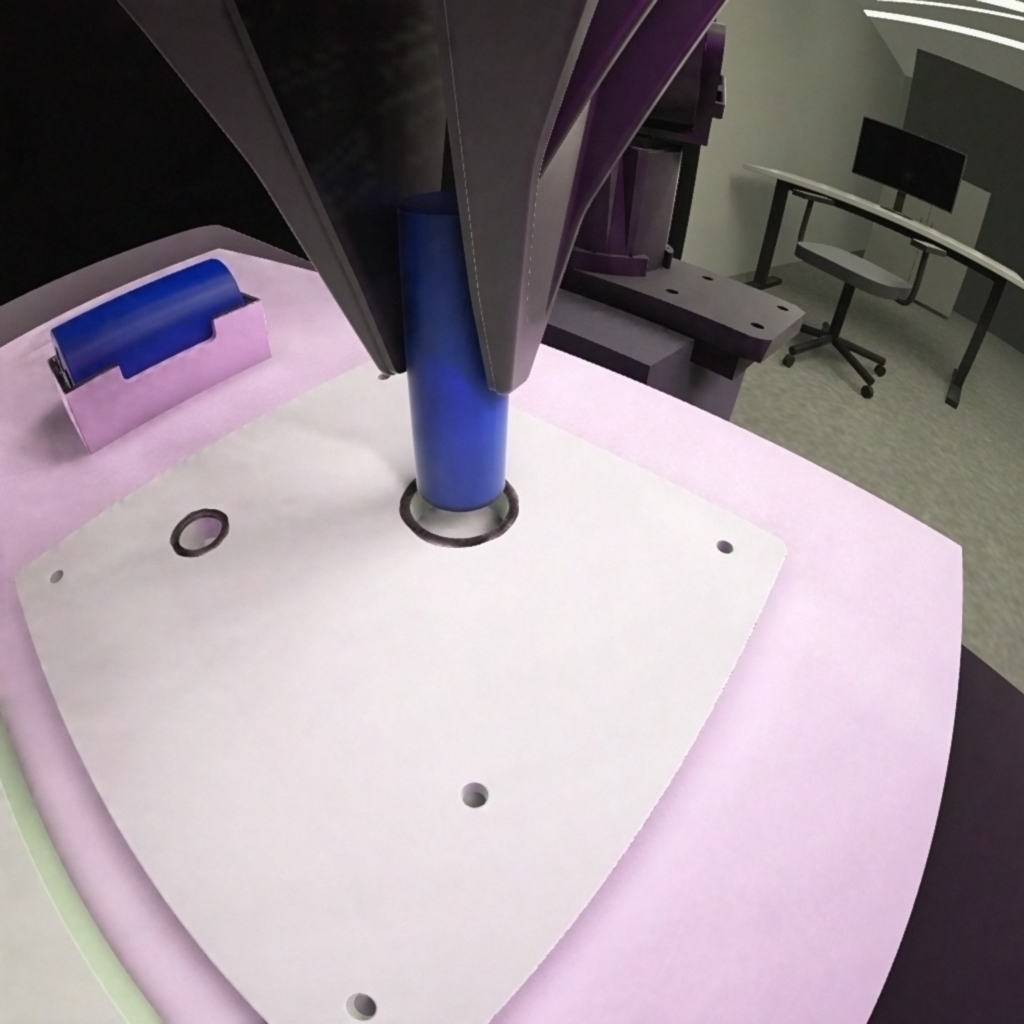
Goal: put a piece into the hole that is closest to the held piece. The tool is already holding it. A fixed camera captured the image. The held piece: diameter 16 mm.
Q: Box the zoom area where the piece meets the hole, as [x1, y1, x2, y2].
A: [230, 100, 740, 610]
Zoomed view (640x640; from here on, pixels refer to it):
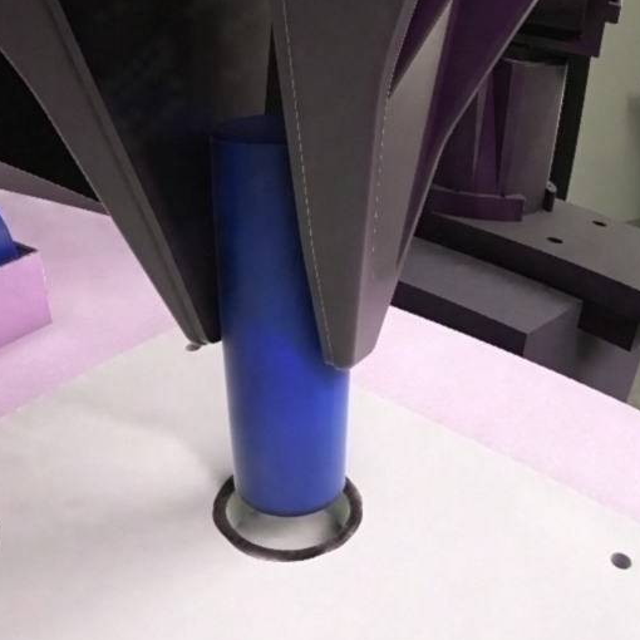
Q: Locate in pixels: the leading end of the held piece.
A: (289, 481)
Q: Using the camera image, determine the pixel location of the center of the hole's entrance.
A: (288, 504)
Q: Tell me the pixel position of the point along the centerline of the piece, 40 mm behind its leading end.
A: (285, 210)
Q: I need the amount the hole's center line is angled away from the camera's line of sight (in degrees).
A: 48°
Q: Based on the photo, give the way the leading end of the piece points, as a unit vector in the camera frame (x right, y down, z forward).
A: [-0.04, 0.72, 0.70]
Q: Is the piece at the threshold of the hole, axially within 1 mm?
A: No
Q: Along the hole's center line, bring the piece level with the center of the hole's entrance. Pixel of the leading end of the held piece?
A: (290, 495)
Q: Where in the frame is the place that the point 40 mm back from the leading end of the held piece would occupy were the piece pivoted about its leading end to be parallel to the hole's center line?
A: (289, 208)
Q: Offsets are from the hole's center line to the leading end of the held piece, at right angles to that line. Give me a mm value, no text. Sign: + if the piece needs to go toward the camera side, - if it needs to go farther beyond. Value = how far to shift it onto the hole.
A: 2.1
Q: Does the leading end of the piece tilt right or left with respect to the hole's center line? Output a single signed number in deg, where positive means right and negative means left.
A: 1
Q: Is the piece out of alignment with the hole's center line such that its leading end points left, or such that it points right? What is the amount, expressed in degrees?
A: Right, 1°
